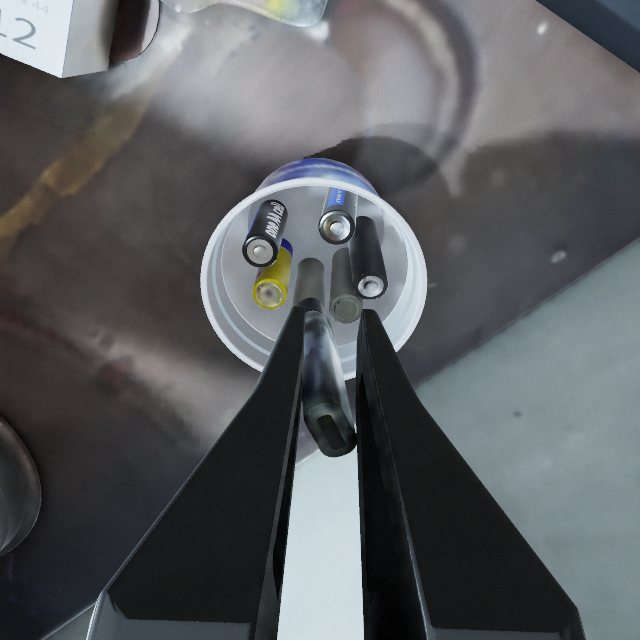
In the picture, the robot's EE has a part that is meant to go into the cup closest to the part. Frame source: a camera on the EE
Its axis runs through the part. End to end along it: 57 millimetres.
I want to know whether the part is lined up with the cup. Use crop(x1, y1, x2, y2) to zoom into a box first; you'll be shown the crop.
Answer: crop(140, 50, 510, 420)
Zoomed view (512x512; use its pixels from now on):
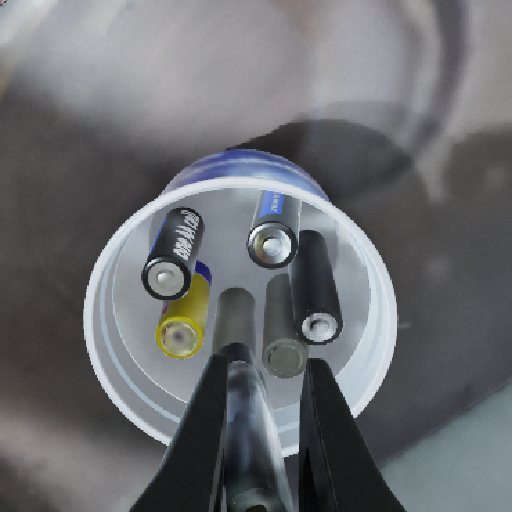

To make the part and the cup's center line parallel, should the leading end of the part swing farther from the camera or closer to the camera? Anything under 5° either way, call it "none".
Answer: none

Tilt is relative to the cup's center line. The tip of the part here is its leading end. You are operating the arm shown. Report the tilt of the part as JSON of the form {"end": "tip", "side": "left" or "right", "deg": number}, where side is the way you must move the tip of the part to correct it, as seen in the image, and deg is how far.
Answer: {"end": "tip", "side": "right", "deg": 5}

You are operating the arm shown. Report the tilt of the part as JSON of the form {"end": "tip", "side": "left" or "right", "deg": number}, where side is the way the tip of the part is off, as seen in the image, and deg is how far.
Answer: {"end": "tip", "side": "left", "deg": 5}

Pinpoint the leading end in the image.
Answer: (240, 371)

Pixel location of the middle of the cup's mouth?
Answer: (240, 335)

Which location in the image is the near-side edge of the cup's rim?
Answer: (245, 188)

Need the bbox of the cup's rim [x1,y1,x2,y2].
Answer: [92, 189, 388, 455]

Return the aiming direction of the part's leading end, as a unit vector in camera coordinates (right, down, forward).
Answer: [-0.08, -0.48, 0.88]

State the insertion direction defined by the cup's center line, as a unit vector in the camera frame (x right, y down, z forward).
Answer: [0.01, -0.48, 0.88]

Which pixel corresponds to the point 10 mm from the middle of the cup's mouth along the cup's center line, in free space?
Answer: (239, 352)

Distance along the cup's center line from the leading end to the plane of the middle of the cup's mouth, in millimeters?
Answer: 18 mm

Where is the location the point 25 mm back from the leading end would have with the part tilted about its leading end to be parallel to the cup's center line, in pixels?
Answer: (238, 428)

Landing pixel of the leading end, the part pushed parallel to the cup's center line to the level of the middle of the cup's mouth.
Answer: (241, 338)

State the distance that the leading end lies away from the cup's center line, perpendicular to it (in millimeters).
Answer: 1
